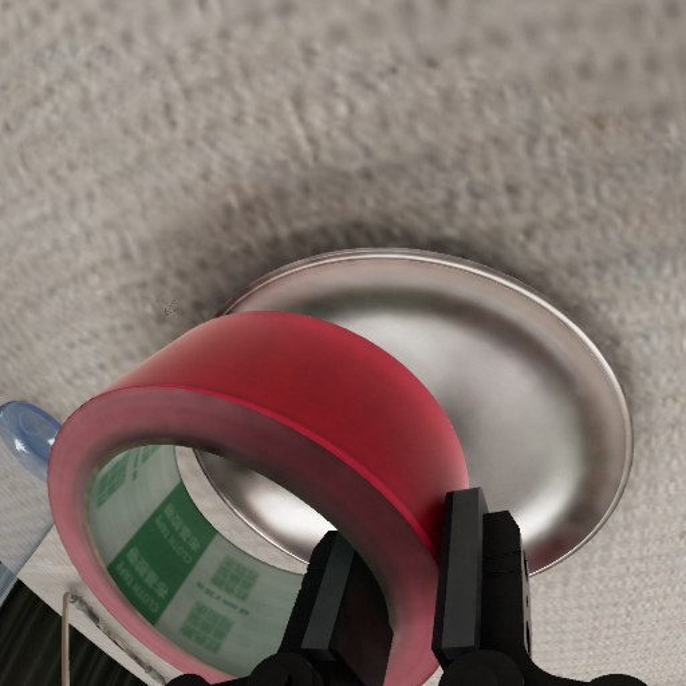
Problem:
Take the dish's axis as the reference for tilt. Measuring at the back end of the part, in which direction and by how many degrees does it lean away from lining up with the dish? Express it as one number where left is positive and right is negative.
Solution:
+4°
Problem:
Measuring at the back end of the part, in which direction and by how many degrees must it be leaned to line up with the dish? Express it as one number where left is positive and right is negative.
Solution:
-4°
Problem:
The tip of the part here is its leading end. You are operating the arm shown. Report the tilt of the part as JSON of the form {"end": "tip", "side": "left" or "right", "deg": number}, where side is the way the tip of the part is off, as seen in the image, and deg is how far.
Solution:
{"end": "tip", "side": "right", "deg": 4}
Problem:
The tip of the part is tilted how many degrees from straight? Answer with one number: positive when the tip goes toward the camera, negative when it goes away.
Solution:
-10°
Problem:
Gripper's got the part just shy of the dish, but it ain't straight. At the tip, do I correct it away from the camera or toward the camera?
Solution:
Toward
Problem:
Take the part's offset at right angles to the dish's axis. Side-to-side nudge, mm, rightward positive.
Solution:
29 mm
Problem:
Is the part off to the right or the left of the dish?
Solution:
It's off to the left.
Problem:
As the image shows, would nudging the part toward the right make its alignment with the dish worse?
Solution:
No
